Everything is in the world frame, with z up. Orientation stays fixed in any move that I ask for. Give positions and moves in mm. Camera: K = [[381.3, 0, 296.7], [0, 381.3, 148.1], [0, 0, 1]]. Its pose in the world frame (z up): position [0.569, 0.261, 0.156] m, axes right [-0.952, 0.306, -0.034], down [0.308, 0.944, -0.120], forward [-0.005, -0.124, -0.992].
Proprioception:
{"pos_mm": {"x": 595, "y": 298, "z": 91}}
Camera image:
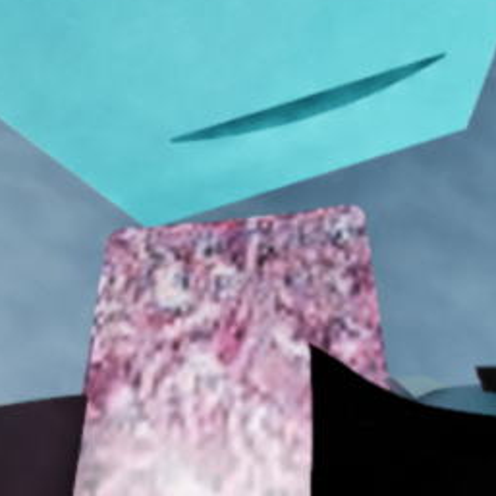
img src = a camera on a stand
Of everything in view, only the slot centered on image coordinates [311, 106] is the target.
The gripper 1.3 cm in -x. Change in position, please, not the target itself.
{"x": -13, "y": 0, "z": 0}
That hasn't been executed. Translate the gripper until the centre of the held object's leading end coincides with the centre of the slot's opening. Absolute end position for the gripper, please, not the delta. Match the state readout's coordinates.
{"x": 572, "y": 281, "z": 94}
